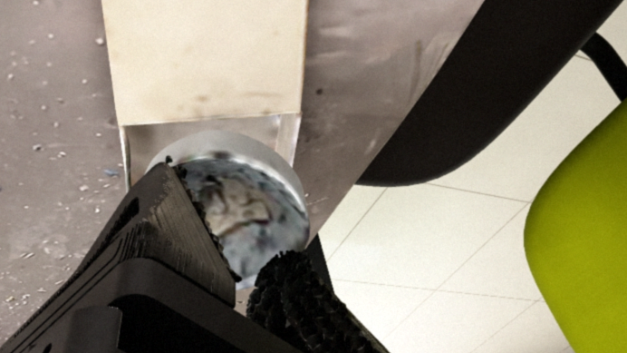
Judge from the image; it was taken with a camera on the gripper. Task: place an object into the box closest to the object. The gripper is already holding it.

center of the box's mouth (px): (210, 177)
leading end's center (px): (226, 197)
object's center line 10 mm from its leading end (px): (223, 221)
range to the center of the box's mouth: 22.5 cm
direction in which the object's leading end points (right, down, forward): [0.04, -0.71, 0.71]
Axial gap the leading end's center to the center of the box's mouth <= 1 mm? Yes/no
no
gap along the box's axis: 15.8 mm
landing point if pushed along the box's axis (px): (219, 157)
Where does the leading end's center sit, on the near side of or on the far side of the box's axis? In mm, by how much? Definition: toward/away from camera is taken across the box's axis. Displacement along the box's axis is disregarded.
near side, 8.5 mm
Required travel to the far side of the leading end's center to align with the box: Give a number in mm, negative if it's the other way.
8.5
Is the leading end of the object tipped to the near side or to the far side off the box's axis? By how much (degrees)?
far side, 10.9°
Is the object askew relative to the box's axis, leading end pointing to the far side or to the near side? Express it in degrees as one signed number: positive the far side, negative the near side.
10.9
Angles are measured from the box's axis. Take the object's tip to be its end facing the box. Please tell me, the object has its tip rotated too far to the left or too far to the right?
Too far to the right.
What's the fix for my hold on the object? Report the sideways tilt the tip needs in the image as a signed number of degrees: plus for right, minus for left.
-12.0°
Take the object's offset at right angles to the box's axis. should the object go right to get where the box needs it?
no
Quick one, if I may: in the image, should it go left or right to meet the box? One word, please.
left
